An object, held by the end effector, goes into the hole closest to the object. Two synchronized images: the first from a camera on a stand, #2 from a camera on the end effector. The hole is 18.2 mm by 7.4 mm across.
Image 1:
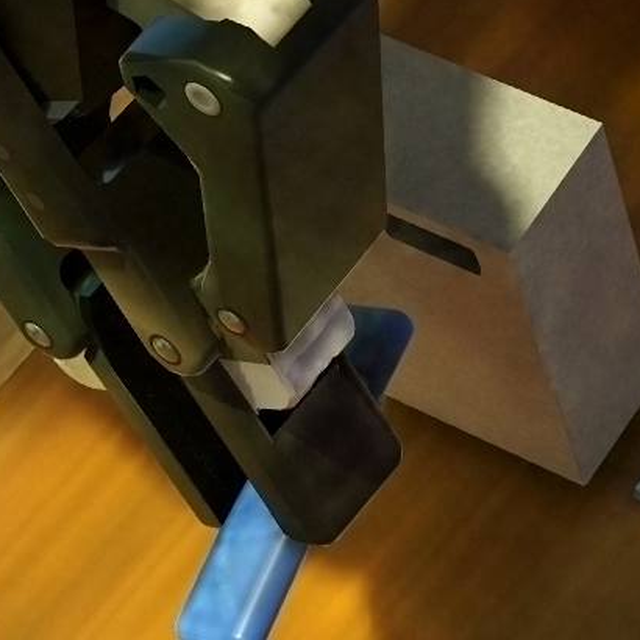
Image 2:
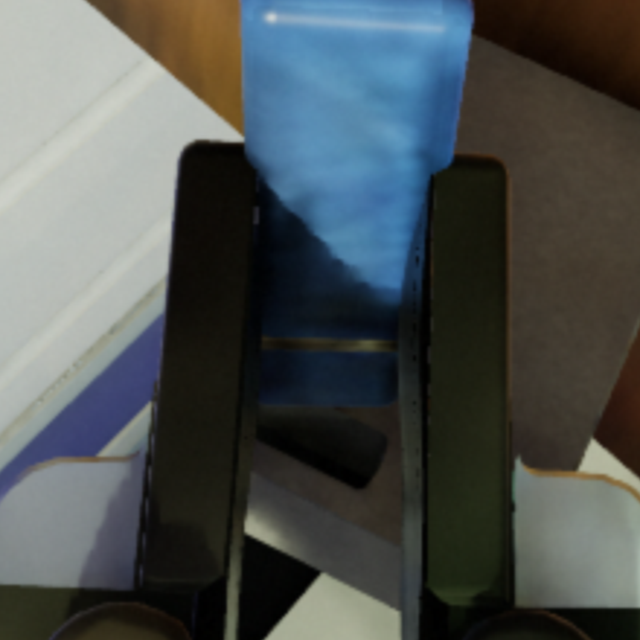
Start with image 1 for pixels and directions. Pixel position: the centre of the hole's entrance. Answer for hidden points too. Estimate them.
(429, 242)

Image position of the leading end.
(377, 309)

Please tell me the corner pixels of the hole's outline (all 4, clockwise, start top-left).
(375, 207), (474, 250), (484, 278), (385, 235)

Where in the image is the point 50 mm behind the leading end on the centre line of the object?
(229, 604)

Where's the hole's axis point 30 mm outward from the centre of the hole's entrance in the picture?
(319, 394)

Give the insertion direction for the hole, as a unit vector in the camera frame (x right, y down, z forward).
[0.56, -0.75, 0.35]

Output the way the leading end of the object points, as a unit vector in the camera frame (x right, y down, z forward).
[0.44, -0.86, 0.26]

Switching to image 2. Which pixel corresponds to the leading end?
(321, 390)

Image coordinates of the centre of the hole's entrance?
(309, 430)

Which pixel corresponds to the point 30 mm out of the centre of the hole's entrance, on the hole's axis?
(329, 327)

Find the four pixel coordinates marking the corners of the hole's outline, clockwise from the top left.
(254, 368), (394, 439), (366, 495), (223, 422)

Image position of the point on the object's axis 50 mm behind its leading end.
(363, 54)

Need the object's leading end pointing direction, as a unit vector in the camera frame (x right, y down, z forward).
[-0.10, 0.61, 0.79]

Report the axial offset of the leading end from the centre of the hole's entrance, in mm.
13.6 mm

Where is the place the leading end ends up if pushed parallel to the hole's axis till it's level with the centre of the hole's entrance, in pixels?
(312, 432)

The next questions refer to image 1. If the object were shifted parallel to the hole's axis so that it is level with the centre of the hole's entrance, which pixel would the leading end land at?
(426, 241)

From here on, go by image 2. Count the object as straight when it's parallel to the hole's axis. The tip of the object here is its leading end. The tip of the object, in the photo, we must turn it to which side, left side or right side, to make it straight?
left

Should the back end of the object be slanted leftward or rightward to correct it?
It should be slanted rightward.

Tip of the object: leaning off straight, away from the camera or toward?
Toward

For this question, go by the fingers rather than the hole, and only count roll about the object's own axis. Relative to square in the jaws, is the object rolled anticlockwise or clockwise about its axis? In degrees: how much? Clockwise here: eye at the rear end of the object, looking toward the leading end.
anticlockwise, 4°

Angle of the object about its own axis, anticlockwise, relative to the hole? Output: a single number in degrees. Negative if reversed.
27

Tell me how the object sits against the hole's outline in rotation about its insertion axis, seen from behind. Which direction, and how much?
Counterclockwise, 27 degrees

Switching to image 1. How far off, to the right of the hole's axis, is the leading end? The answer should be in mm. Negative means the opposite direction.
-0.4
